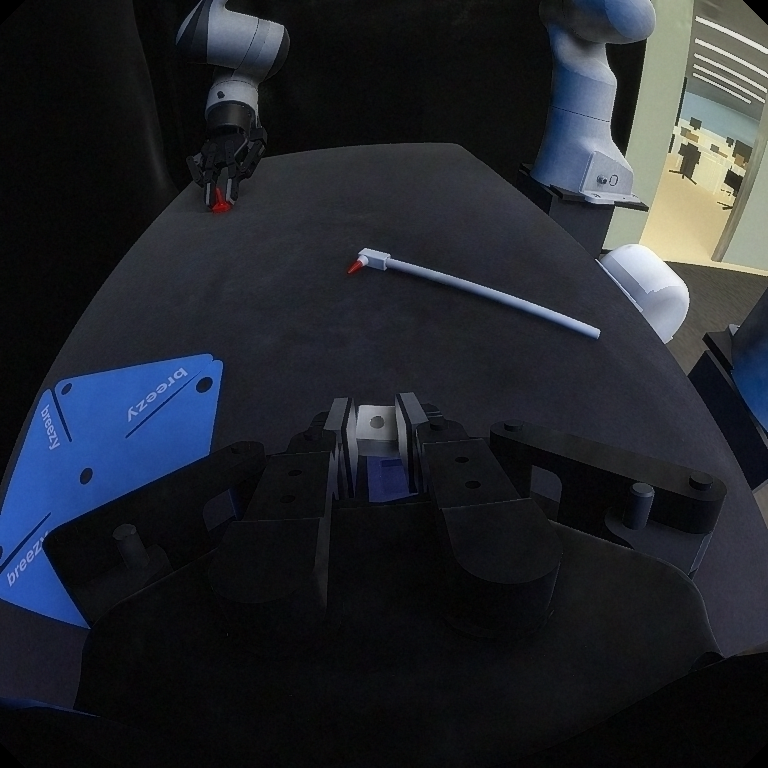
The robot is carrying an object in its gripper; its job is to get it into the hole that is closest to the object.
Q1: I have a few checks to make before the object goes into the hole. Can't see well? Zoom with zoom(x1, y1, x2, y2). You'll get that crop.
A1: zoom(320, 390, 450, 520)
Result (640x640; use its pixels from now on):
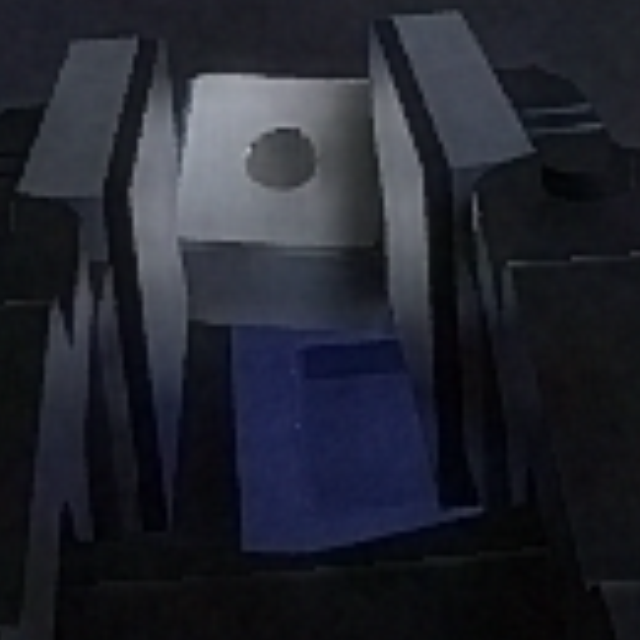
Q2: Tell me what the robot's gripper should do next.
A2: Twist the object 9° anticlockwise, as seen from its top. Move the object 8.2 mm to the right and 3.3 mm nearer to the camera. Then slide it straight in.
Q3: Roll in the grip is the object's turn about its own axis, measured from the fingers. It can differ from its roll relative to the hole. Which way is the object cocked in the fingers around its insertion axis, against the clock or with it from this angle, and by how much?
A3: With the clock, 9°
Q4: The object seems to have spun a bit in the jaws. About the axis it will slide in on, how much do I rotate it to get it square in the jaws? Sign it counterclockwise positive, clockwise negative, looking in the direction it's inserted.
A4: 9°
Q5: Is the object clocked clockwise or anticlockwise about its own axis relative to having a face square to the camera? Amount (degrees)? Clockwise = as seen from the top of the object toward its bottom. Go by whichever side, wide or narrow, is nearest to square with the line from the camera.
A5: 10° clockwise
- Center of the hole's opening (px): [390, 420]
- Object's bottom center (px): [291, 243]
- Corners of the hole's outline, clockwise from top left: [291, 347], [471, 332], [494, 496], [304, 513]
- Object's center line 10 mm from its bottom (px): [284, 173]
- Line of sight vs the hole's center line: 26°
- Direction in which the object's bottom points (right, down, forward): [0.04, 0.66, 0.75]
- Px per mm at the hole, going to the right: 10.7
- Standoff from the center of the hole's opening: 27.4 mm
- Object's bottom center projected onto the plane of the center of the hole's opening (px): [302, 392]
